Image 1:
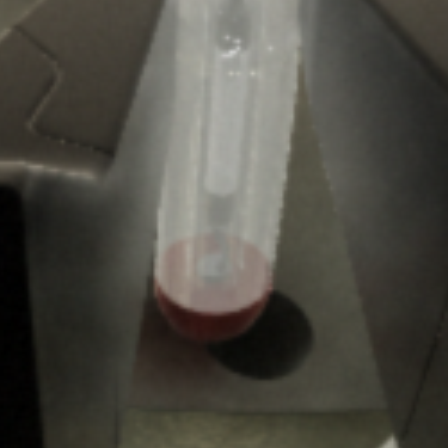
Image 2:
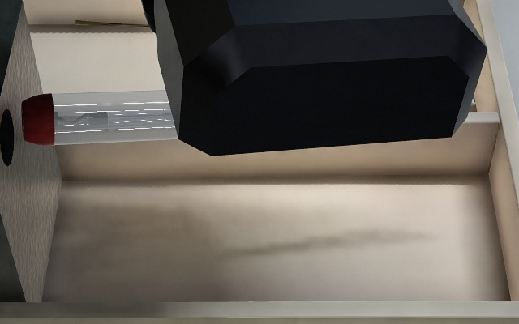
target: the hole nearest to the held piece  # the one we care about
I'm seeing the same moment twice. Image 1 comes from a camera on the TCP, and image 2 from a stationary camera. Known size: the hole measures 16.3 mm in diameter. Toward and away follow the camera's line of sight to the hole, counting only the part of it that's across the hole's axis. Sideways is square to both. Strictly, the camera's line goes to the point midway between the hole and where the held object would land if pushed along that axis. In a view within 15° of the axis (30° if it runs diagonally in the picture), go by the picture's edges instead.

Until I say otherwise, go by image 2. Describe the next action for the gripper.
Swing the held piece's back end 2 deg down in the image and 15 deg toward the camera, pivoting on its leading end. Shift the held piece 4.8 mm down in the image and 5.9 mm toward the camera. Then guide it straight in.
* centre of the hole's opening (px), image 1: (257, 331)
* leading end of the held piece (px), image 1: (209, 312)
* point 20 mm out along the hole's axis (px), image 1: (307, 253)
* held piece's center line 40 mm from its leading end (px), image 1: (229, 88)
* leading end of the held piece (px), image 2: (22, 120)
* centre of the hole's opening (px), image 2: (7, 137)
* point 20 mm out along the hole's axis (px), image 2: (77, 137)
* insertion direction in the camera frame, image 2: [-1.00, 0.01, 0.02]
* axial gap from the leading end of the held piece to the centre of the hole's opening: 3.0 mm
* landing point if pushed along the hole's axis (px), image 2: (12, 120)
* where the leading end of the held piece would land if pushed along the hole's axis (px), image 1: (203, 323)
